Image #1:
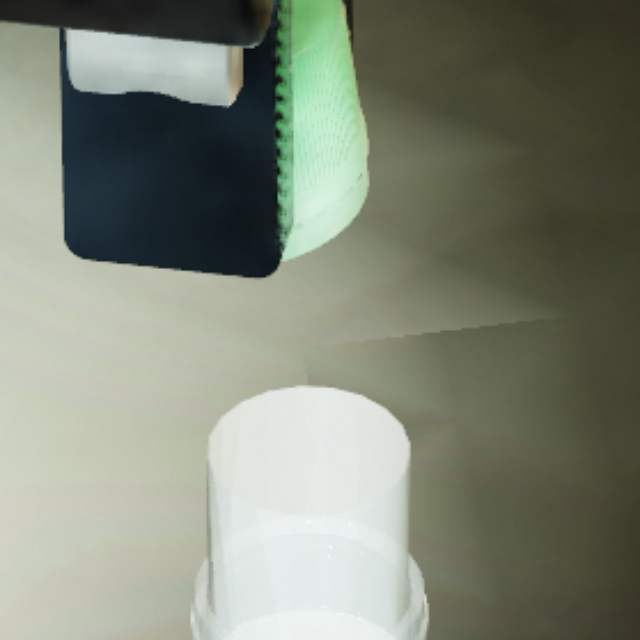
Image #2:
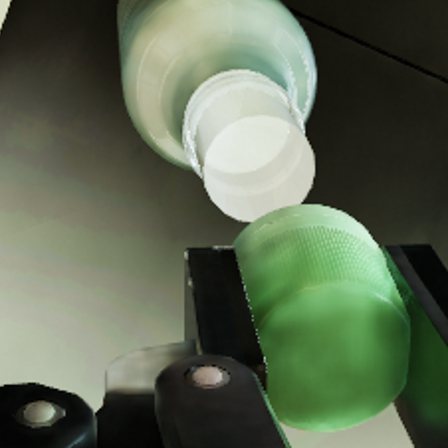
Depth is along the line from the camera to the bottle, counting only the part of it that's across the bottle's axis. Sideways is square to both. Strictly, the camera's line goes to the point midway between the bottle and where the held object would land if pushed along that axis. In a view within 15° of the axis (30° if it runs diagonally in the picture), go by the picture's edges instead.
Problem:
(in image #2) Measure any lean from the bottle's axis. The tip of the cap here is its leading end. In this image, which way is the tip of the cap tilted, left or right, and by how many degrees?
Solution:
Right, 3 degrees
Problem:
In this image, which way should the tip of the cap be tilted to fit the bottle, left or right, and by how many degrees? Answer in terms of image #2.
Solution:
Left, 3 degrees
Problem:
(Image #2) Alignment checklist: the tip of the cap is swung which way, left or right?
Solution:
right
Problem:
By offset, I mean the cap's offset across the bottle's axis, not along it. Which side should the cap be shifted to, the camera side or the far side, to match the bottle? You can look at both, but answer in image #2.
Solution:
The camera side, 6.5 mm.
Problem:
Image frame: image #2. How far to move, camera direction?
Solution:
6.5 mm toward the camera.
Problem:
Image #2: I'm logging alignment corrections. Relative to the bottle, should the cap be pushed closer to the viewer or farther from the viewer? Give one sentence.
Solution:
It should be pushed closer to the viewer.
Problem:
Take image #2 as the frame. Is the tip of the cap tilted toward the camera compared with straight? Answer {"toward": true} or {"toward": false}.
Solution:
{"toward": true}
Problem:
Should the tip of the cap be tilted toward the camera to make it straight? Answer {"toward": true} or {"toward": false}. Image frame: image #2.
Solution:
{"toward": false}
